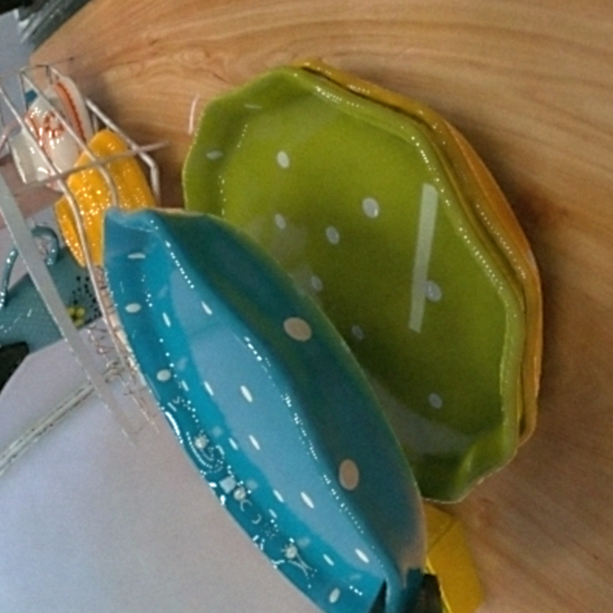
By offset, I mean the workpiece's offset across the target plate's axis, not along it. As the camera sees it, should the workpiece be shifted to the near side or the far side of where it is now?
the near side
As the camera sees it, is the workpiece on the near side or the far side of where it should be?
the far side
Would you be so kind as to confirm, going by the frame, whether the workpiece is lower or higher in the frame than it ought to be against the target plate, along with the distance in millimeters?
Lower, 25.0 mm
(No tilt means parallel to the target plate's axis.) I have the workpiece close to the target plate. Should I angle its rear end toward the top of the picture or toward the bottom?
Bottom
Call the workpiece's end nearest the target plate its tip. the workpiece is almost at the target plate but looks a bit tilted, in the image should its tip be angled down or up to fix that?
its tip should be angled up.
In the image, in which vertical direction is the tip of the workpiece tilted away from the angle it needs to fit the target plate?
Down
